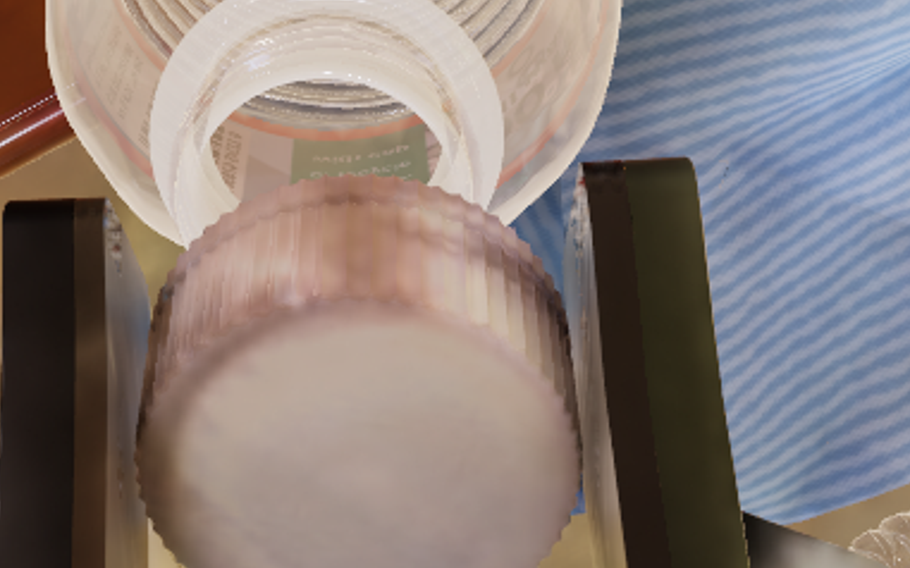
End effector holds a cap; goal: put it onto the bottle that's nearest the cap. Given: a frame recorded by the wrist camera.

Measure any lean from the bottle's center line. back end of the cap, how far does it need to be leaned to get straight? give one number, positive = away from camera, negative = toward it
-8°
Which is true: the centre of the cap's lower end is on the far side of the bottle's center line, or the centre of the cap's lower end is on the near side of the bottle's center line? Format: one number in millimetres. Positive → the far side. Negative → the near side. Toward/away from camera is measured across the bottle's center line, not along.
2.8
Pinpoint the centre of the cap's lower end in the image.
[357, 349]
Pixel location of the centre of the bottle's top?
[322, 203]
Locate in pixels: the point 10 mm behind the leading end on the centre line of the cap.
[357, 434]
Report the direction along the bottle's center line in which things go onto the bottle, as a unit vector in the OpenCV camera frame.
[0.06, -0.40, 0.91]
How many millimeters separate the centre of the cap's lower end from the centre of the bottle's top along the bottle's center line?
21.3 mm
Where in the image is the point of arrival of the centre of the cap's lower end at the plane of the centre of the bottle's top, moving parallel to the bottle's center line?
[356, 233]
